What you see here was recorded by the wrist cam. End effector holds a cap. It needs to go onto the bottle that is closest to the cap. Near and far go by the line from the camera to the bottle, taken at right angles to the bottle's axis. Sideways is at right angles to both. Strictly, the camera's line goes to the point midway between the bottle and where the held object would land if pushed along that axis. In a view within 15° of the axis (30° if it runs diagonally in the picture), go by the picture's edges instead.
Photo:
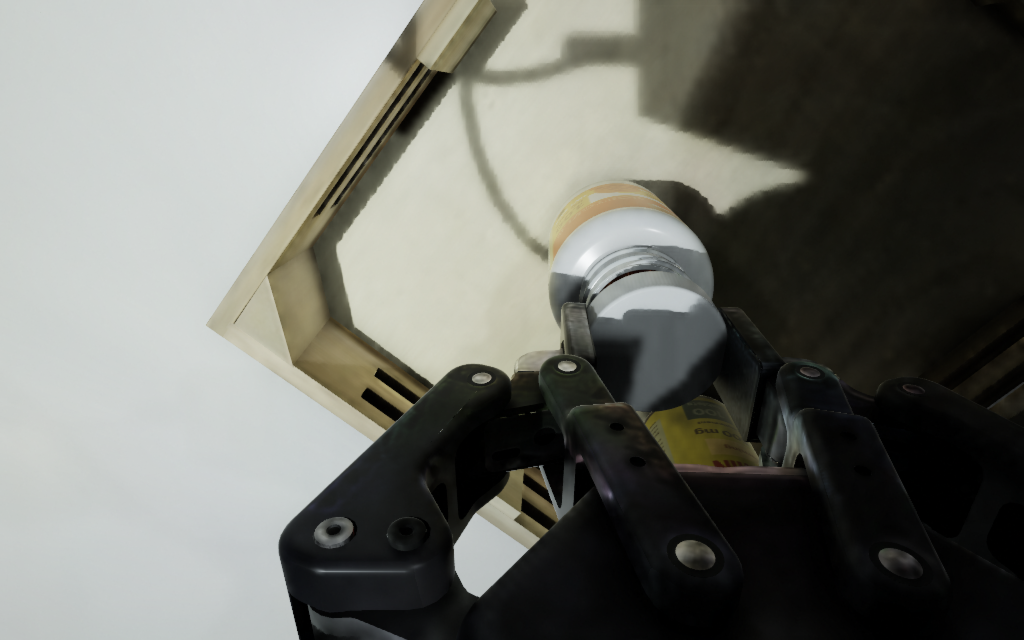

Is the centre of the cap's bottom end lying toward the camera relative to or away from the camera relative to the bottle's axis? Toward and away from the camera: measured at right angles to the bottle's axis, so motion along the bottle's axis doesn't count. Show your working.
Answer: Leading end at (648, 334), bottle at (642, 319)
Gap along the axis ≈ 8.3 mm
Pushed straight on, it lands at (643, 324)
Its miss has a component of 5.0 px away from the camera
Scale that way ≈ 3.0 px/mm
Offset = 5.0 / 3.0 = 1.7 mm
Answer: away
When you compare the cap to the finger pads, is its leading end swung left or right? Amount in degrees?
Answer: left, 1 degree
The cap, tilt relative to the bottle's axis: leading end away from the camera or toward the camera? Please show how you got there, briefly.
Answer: If it were straight, the cap would be seen about 25° from end-on
It's seen about 30° from end-on
Its rear end leans 30 - 25 = 5° away from the camera, so its leading end points toward the camera
Answer: toward
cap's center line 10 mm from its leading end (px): (654, 351)
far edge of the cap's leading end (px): (669, 387)
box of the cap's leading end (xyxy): [579, 270, 717, 392]
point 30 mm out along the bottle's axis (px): (659, 362)
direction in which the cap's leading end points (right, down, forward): [0.02, -0.44, 0.90]
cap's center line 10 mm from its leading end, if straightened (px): (653, 348)
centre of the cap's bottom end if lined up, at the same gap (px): (646, 329)
